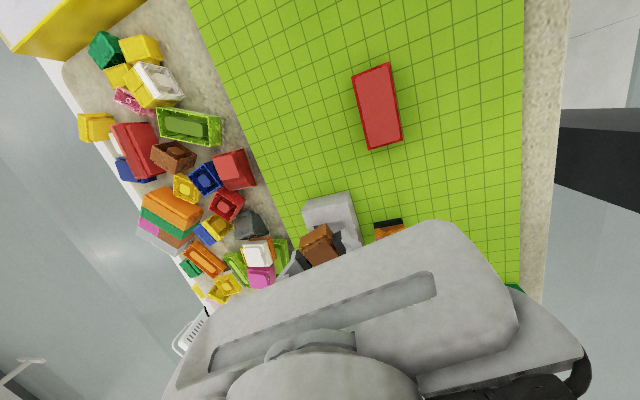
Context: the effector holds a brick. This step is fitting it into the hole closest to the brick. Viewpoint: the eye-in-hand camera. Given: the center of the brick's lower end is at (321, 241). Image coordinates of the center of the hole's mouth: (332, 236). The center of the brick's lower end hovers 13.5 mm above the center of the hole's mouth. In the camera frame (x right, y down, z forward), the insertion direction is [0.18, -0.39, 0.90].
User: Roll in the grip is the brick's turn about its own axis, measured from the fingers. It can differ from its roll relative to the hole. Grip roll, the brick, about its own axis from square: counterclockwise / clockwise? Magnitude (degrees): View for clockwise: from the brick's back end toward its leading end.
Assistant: Counterclockwise, 6°
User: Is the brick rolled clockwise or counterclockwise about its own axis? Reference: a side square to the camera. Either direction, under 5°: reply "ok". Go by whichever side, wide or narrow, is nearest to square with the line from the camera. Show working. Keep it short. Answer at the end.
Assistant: Across its leading end, its midline runs from (308, 248) to (334, 233)
Square to the camera, that would run from (306, 241) to (336, 240)
So it's rolled about 33° counterclockwise
=> Counterclockwise
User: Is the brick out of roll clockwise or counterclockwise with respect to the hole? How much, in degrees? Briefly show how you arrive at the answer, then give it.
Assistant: Across its leading end, its midline runs from (308, 248) to (334, 233)
Matched to the hole, that would run from (306, 245) to (335, 236)
So it's rolled about 16° counterclockwise
=> Counterclockwise, 16°
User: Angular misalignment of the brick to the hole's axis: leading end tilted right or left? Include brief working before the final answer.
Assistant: Leading end at (321, 241)
20 mm back along its center line: (321, 253)
If it were straight, that would be at (317, 253)
The difference has a component of 4.0 px right
At about 1.06 px/mm, that's 4.0 / 1.06 = 3.8 mm
Its back end leans asin(3.8 / 20) = 11° that way, so its leading end points left
=> Left
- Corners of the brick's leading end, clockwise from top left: (299, 237), (325, 222), (342, 244), (317, 257)
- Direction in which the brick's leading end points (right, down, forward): [-0.01, -0.41, 0.91]
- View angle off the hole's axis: 34°
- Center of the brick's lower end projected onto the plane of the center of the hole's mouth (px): (323, 234)
